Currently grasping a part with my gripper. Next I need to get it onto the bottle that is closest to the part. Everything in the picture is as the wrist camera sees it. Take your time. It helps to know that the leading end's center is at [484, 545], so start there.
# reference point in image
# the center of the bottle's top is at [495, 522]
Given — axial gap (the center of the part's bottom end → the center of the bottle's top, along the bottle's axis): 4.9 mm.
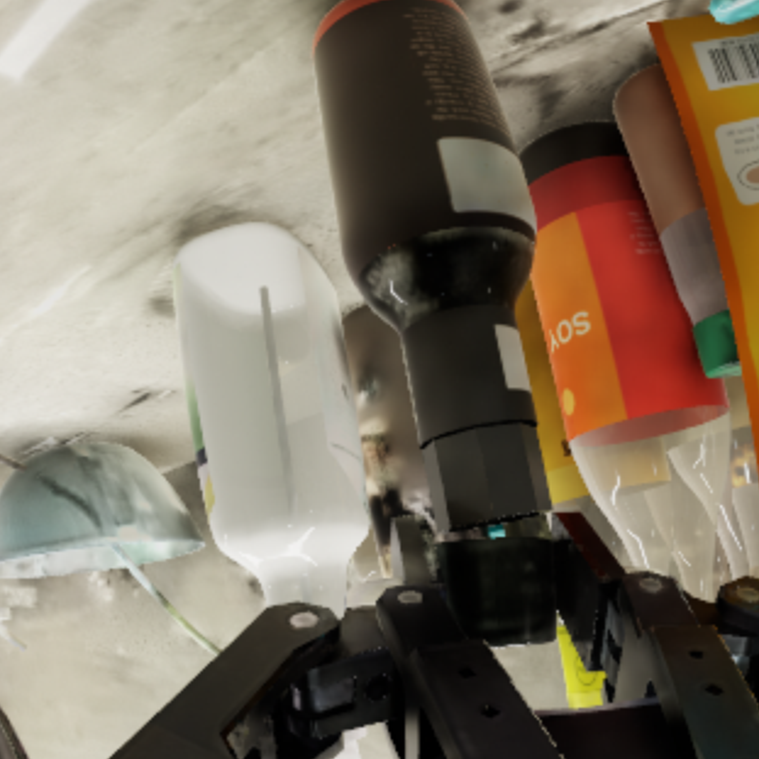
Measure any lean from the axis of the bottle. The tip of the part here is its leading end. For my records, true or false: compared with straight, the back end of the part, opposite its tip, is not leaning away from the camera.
True
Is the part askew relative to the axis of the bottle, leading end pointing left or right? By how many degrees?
Right, 6.9°
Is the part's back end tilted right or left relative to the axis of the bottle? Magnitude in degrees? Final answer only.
Left, 6.9°
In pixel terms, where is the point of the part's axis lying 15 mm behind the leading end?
[487, 607]
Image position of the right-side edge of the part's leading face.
[554, 539]
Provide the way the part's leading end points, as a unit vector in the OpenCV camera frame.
[-0.04, -0.98, 0.18]
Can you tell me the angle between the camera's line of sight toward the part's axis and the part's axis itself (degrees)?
84.4°
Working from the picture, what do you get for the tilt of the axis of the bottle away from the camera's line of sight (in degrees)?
86.5°
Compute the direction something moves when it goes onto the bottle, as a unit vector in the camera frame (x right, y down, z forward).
[-0.17, -0.98, 0.14]
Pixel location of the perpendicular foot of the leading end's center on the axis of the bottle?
[499, 542]
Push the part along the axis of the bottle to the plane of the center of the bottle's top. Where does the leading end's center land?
[480, 525]
